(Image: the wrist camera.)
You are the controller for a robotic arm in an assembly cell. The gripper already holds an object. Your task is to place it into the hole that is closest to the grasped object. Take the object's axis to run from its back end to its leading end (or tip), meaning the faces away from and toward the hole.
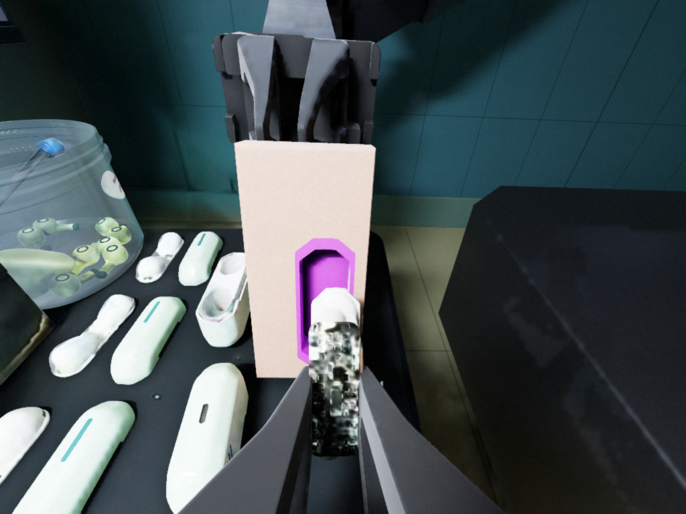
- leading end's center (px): (335, 360)
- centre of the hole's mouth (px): (324, 309)
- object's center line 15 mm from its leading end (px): (335, 382)
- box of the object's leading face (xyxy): [311, 287, 359, 428]
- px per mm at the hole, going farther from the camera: 1.8
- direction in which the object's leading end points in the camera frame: [-0.04, -0.14, 0.99]
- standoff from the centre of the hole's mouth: 33.2 mm
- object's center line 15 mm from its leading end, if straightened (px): (335, 392)
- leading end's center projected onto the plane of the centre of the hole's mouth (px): (334, 310)

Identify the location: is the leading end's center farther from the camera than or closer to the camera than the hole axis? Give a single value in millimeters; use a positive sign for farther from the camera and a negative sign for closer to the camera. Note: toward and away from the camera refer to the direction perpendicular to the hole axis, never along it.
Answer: +0.4

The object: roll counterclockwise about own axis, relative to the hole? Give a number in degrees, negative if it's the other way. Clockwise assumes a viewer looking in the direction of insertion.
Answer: +1

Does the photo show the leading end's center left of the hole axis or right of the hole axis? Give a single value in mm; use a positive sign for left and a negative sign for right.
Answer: -4.9

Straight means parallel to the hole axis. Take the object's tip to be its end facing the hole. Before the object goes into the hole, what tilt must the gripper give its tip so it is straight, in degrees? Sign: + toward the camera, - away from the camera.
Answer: +16°

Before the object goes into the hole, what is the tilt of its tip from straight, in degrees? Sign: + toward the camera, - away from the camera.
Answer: -16°
